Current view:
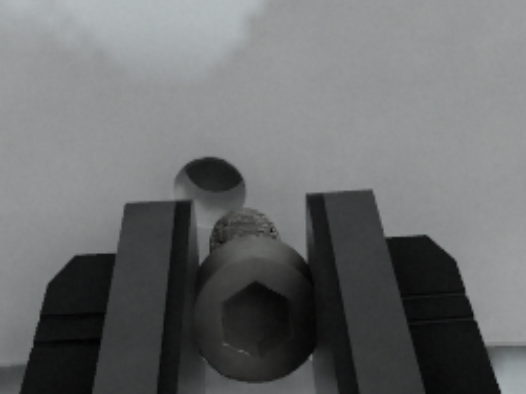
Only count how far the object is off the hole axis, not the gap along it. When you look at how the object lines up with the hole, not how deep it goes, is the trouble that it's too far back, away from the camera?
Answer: Yes
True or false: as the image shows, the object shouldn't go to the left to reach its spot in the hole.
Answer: False
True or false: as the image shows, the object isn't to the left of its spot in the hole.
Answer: True
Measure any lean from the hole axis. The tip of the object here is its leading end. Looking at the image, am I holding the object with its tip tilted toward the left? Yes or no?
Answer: Yes
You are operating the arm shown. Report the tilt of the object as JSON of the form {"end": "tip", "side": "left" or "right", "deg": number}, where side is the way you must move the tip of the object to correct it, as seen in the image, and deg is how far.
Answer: {"end": "tip", "side": "right", "deg": 4}
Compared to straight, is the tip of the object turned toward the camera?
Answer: No
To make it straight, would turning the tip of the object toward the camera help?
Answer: Yes
